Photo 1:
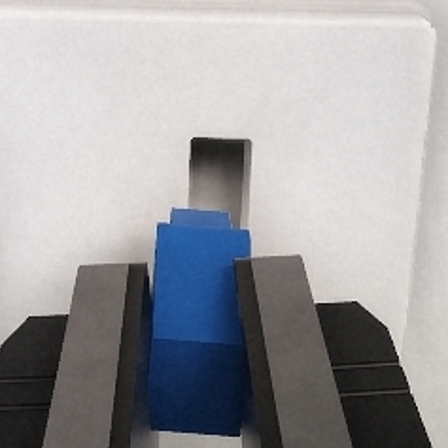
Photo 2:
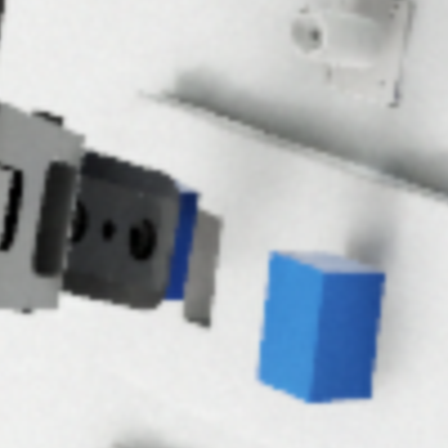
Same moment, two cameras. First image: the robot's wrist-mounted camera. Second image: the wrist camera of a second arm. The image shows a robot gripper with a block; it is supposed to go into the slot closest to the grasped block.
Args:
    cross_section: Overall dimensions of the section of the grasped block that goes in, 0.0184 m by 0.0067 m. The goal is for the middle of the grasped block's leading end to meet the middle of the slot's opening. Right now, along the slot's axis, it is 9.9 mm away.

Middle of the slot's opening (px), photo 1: (218, 214)
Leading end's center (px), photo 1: (193, 284)
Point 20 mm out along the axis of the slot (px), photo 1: (227, 274)
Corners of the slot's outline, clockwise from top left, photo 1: (189, 139), (250, 139), (246, 285), (187, 285)
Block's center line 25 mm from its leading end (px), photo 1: (196, 384)
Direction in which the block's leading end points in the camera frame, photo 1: [0.02, -0.31, 0.95]
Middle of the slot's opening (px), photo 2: (201, 268)
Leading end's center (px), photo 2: (178, 240)
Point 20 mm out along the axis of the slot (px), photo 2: (121, 265)
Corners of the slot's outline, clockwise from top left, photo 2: (193, 207), (221, 217), (210, 329), (181, 318)
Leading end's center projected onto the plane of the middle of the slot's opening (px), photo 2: (217, 242)
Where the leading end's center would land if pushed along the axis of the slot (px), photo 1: (191, 254)

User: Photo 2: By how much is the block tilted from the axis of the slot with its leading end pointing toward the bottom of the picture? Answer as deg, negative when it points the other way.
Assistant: -0.3

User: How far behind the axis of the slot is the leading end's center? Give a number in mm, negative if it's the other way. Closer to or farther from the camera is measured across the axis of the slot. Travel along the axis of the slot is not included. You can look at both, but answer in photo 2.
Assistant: -4.4

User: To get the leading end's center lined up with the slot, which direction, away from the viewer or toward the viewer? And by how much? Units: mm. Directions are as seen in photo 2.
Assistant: Away, 4.4 mm

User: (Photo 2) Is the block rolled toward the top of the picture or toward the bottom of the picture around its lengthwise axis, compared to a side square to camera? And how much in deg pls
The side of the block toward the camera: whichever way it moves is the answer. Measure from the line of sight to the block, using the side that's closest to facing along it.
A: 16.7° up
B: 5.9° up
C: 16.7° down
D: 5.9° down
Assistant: C

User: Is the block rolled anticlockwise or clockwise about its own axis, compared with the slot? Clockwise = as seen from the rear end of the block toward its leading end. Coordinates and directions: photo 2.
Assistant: Clockwise

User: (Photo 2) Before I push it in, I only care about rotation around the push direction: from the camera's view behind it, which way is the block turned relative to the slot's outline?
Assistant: Clockwise

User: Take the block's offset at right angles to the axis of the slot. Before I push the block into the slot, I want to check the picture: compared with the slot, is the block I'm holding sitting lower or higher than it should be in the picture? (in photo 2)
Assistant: higher

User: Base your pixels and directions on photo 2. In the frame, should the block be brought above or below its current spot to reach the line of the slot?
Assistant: Below
